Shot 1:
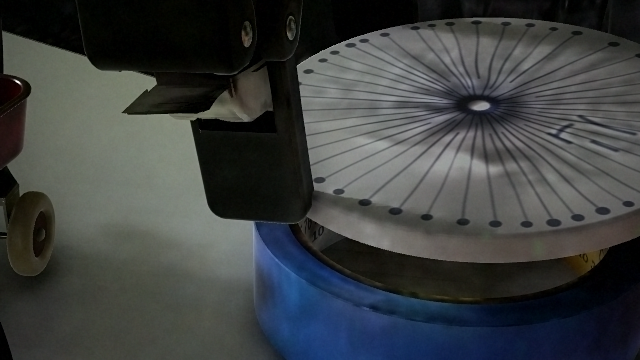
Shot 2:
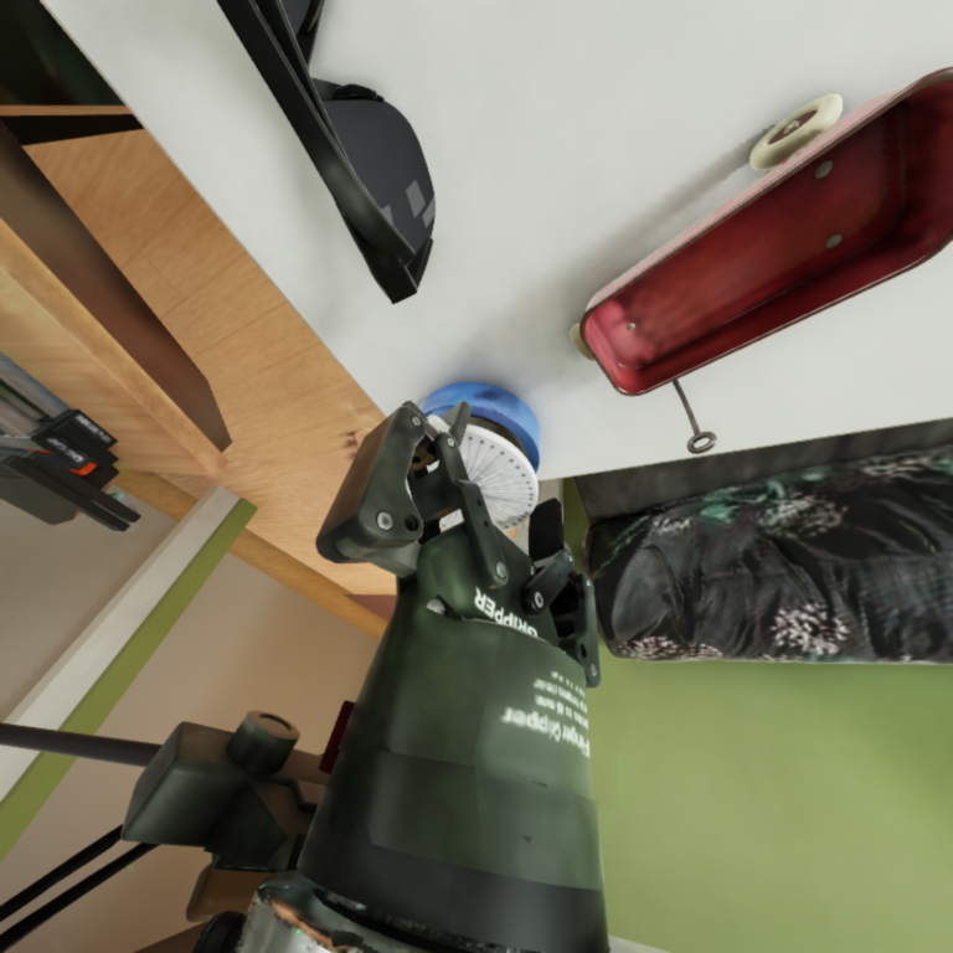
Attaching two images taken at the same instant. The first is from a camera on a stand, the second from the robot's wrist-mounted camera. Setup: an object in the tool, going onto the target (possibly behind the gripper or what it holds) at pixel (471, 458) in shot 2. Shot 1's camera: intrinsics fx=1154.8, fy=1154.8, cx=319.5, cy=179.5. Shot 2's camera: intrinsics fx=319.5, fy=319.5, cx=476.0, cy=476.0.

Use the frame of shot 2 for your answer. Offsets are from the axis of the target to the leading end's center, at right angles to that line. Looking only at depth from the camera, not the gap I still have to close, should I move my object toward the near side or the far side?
Toward the near side.
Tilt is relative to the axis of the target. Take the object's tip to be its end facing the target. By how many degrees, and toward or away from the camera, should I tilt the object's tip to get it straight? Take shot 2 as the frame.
6 degrees, toward the camera.
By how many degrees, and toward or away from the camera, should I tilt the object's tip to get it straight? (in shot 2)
6 degrees, toward the camera.
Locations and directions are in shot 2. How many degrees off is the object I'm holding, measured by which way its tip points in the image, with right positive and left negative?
2°
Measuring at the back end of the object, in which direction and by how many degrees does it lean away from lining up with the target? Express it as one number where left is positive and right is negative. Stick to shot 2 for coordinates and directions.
+2°
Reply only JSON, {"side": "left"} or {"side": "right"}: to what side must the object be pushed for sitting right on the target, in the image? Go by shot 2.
{"side": "right"}
